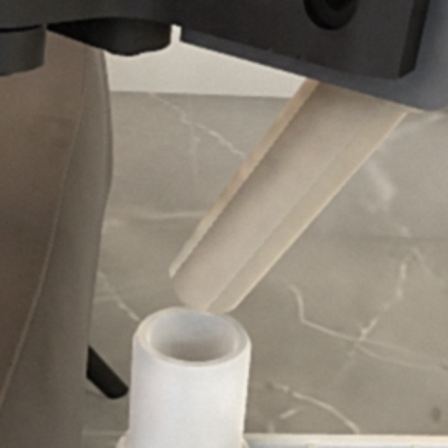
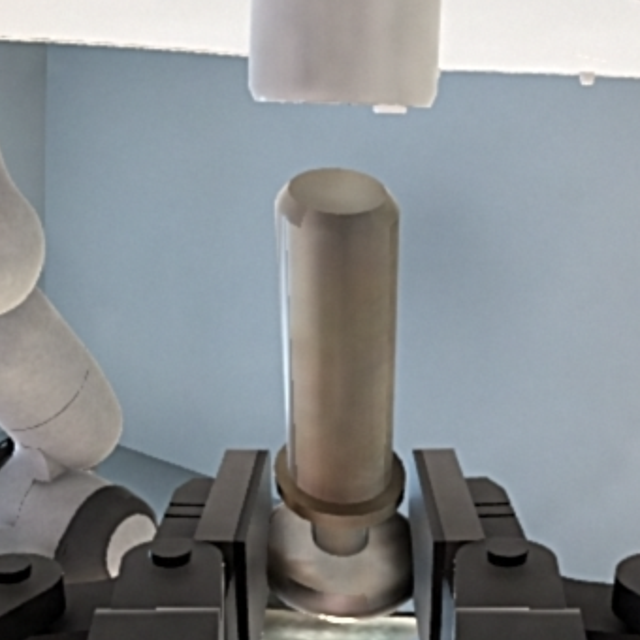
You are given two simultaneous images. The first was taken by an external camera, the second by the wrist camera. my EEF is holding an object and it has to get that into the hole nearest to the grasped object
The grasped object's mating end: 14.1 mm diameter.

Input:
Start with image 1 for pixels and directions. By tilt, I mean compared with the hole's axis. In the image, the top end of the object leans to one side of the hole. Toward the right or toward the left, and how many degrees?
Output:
Toward the right, 25°

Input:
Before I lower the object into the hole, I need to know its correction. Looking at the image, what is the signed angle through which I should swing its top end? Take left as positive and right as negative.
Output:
25°

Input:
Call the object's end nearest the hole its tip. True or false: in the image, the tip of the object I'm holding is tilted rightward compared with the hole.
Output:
False

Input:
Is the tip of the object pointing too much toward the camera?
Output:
No

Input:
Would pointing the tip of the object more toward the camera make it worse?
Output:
No
